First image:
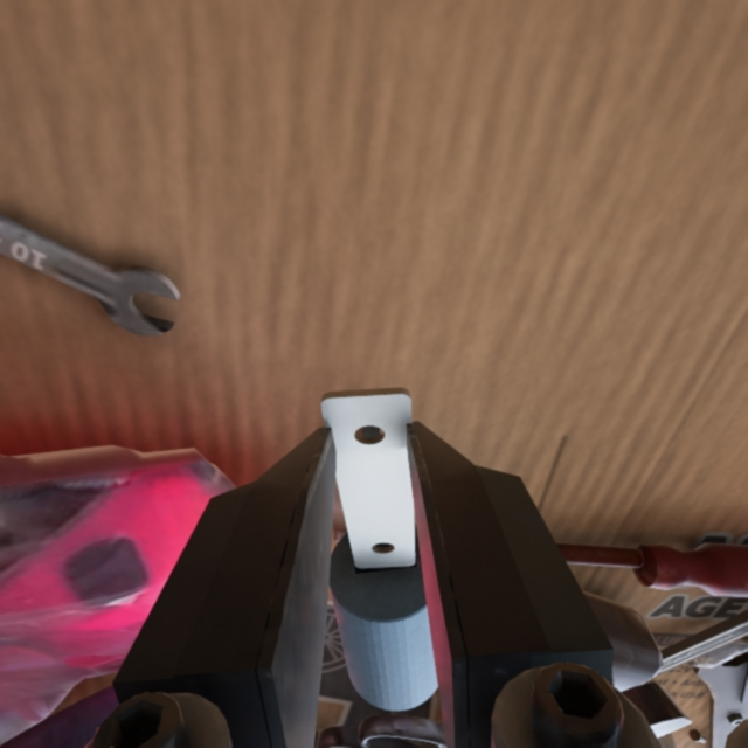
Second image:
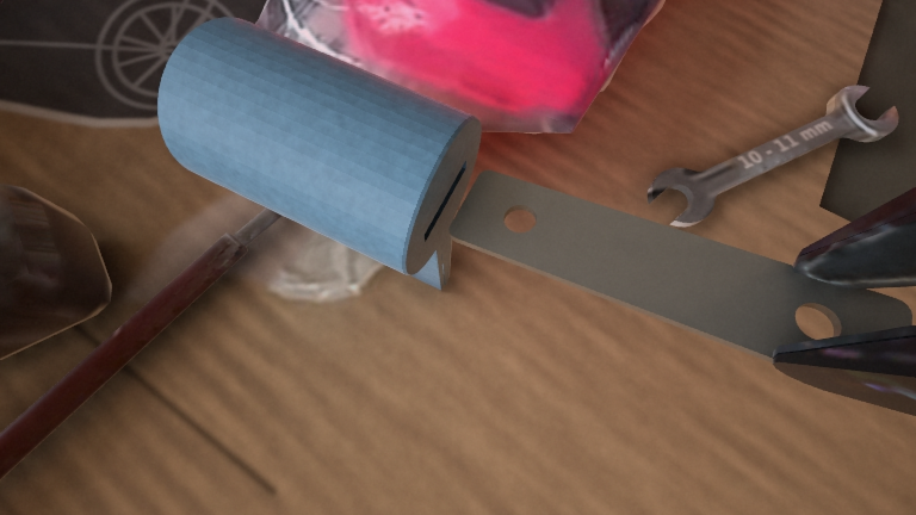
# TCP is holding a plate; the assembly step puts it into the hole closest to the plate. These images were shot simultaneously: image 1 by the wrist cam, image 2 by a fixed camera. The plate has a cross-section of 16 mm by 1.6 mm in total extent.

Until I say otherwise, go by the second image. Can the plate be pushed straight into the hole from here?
Not yet. Swing the plate's rear end 4.6° down in the image and 9.5° away from the camera, pivoting on its leading end. Twist it 4.0° counterclockwise, as seen from its rear end. Move the plate 1.2 mm down in the image and 2.4 mm away from the camera. Then guide it straight in.
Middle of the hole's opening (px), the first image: x=385, y=564
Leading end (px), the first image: x=385, y=564
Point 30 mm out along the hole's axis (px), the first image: x=377, y=489
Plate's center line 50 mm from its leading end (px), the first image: x=372, y=453
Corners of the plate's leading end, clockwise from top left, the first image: x=356, y=562, x=414, y=560, x=415, y=565, x=355, y=568
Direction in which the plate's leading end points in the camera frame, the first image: [0.07, 0.70, 0.71]
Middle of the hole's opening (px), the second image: x=446, y=200
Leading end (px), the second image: x=465, y=201
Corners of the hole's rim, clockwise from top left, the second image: x=466, y=159, x=465, y=168, x=425, y=242, x=424, y=235
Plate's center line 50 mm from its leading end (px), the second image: x=761, y=304
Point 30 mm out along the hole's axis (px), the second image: x=591, y=265
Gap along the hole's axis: 4.0 mm
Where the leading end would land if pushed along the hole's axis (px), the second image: x=446, y=193
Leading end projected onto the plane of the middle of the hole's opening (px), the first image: x=386, y=573
